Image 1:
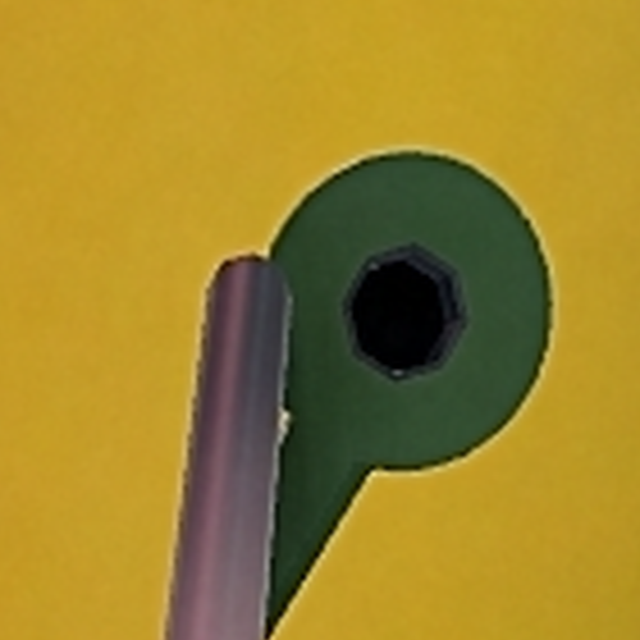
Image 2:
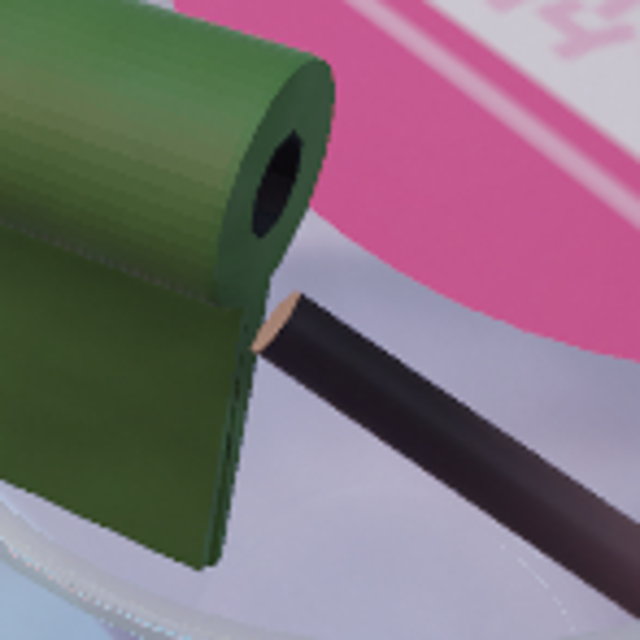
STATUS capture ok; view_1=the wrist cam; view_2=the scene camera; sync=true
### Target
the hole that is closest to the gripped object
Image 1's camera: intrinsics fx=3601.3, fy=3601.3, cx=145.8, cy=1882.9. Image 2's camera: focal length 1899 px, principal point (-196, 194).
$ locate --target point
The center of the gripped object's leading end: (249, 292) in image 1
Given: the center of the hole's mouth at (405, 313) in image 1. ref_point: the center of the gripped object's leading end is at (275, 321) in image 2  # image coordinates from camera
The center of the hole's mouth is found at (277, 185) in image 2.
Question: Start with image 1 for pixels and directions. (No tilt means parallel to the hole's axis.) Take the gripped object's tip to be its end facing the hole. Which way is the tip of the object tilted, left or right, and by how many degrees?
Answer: Right, 3.1 degrees

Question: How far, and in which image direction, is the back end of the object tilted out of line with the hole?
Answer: 3.1° to the left

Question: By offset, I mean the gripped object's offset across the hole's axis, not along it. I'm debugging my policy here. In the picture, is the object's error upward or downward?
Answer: Upward

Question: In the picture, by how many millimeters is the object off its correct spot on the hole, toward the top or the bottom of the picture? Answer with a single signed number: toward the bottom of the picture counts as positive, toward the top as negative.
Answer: -1.0 mm

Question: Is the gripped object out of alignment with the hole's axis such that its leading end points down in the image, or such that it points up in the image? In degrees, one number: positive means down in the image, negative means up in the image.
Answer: -30.5

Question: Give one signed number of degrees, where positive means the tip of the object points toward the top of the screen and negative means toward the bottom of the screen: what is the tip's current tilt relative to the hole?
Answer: 30.5

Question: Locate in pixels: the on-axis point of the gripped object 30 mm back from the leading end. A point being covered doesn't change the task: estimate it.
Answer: (218, 601)

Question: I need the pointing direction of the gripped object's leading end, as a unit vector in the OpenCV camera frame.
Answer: [0.07, -0.80, 0.60]

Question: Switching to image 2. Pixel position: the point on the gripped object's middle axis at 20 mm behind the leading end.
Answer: (549, 511)

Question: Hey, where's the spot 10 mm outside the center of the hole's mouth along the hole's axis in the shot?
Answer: (429, 238)

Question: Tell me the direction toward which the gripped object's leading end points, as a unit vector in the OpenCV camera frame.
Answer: [-0.82, -0.57, 0.03]

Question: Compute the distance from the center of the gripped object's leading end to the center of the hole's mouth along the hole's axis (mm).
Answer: 4.3 mm

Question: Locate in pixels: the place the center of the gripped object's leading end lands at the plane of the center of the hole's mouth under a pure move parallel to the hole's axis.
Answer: (210, 296)

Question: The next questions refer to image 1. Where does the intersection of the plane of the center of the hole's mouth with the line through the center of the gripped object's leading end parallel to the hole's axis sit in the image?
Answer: (249, 294)

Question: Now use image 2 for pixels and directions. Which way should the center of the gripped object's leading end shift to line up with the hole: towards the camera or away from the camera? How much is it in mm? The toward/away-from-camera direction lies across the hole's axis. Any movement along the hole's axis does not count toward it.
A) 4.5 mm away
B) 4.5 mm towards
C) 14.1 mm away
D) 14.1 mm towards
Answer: A

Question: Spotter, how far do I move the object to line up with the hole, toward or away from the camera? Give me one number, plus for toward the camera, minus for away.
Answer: -4.5 mm
